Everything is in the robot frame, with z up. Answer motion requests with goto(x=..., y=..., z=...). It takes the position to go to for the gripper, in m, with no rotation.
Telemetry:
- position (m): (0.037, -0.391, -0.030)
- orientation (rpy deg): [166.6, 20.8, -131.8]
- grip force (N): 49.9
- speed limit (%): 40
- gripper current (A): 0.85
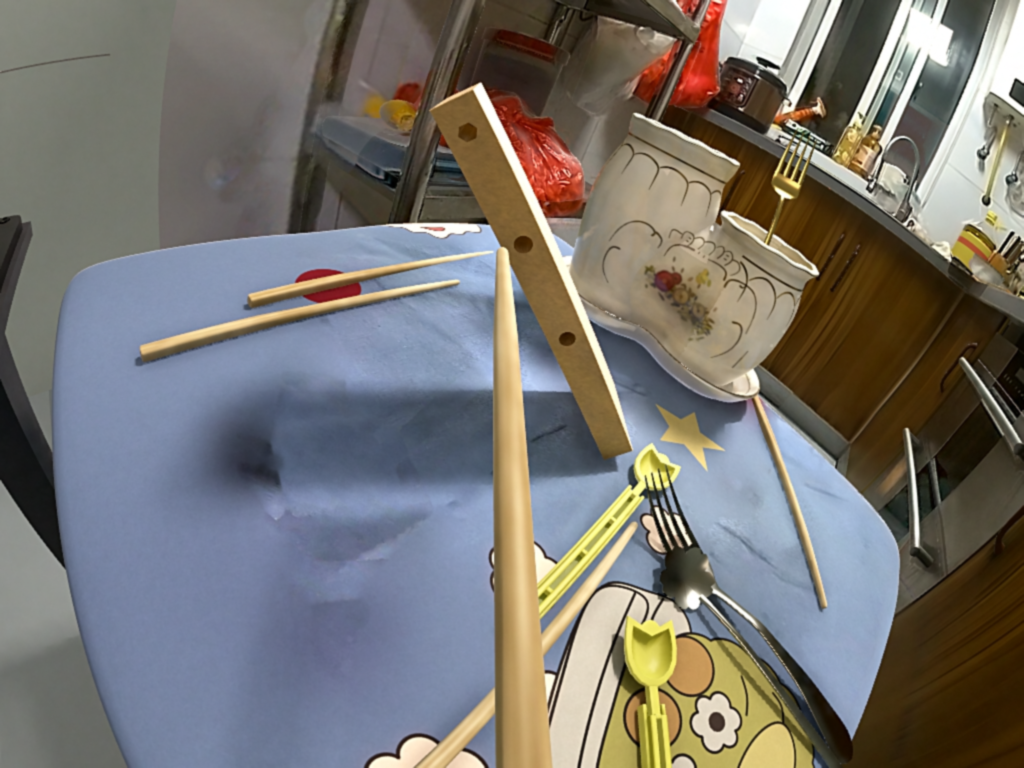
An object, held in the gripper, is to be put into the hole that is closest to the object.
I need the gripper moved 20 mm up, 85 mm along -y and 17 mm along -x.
goto(x=0.020, y=-0.476, z=-0.010)
